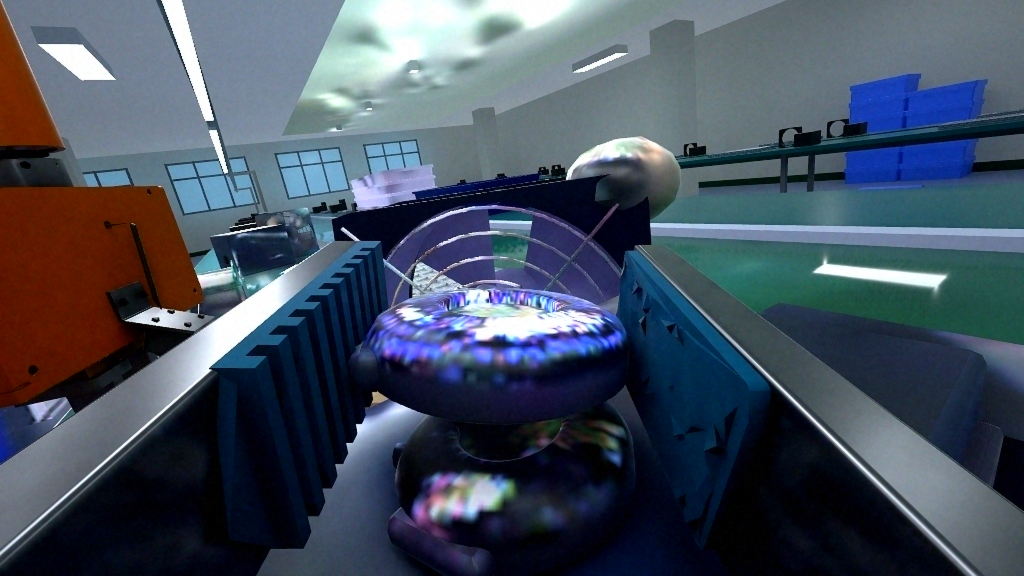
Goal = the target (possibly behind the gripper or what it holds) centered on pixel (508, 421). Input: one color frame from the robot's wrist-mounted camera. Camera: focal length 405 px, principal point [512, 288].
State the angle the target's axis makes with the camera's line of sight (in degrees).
56°
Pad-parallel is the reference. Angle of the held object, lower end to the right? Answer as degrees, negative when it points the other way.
0
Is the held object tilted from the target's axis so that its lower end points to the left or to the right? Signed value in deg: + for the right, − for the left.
-11
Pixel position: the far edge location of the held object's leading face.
[491, 331]
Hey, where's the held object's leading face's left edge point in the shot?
[371, 368]
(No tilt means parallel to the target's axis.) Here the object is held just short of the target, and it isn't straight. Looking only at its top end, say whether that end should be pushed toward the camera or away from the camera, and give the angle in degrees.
Toward the camera, 5°
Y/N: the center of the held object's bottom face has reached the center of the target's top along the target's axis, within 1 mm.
no
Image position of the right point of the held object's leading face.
[619, 365]
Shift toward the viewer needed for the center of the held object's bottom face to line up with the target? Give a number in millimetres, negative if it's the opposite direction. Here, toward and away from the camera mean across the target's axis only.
-0.4
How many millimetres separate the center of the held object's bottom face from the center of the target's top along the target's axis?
11.8 mm
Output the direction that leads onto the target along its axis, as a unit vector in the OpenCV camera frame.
[0.15, 0.95, 0.27]
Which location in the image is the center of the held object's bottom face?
[499, 366]
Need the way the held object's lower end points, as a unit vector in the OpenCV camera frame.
[-0.02, 0.98, 0.18]
